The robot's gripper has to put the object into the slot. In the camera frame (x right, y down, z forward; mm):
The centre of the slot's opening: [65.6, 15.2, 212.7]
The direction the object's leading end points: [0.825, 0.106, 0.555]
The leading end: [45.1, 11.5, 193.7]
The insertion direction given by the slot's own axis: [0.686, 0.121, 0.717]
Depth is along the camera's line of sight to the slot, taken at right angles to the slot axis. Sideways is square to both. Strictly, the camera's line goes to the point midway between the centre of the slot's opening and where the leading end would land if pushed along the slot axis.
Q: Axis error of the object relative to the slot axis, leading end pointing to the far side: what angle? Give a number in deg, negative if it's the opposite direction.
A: -12
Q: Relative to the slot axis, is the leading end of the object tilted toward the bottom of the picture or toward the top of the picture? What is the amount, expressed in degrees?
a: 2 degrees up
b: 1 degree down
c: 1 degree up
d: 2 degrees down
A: a
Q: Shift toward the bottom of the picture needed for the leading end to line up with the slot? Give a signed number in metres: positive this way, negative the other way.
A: +0.0001
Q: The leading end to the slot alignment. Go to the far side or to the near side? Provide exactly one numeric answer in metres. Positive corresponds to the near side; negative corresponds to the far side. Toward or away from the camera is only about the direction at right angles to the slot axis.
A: +0.0017
